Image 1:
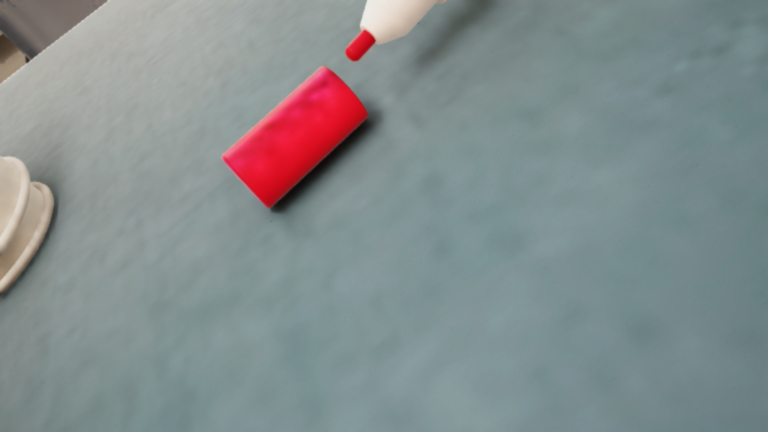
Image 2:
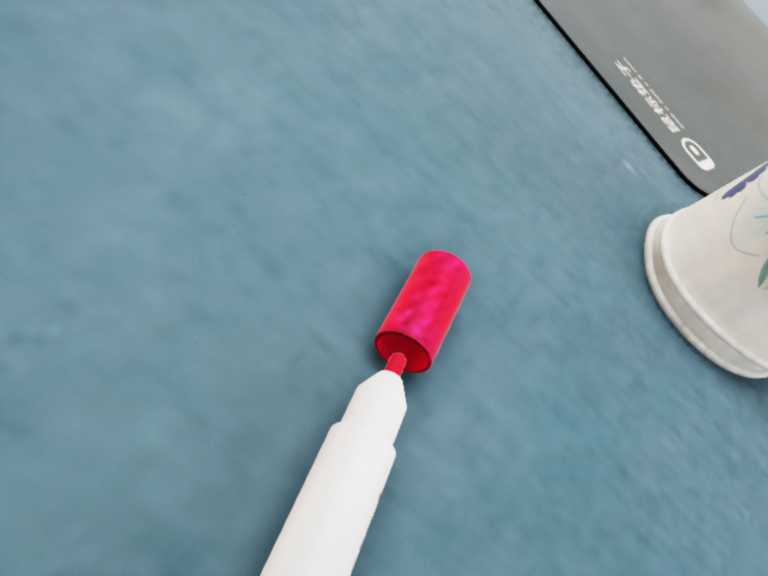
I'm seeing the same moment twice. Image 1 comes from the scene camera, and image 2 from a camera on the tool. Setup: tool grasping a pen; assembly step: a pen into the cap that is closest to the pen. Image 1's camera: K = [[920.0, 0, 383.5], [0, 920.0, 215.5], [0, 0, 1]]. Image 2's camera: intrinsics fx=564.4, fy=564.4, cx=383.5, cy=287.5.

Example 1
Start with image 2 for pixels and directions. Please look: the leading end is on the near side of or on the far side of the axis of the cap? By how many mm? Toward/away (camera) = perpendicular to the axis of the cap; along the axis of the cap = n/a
near side, 6 mm
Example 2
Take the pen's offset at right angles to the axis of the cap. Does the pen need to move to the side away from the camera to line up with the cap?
Yes
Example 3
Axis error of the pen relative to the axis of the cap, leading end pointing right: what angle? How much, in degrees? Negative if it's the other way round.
-3
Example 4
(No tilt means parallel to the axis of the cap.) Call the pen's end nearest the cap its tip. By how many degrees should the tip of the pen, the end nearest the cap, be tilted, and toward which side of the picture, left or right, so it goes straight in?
3° to the right
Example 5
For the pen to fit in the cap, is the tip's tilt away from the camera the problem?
Yes
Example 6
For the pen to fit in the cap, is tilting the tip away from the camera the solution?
No
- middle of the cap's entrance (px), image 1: [345, 91]
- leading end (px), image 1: [348, 58]
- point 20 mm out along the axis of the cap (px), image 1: [408, 33]
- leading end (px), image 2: [400, 355]
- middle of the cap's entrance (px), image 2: [402, 353]
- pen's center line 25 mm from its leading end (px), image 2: [361, 446]
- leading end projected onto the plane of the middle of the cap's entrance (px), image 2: [408, 339]
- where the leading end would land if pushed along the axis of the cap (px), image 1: [332, 72]
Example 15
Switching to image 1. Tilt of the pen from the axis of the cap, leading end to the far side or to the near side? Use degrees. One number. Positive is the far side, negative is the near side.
-1
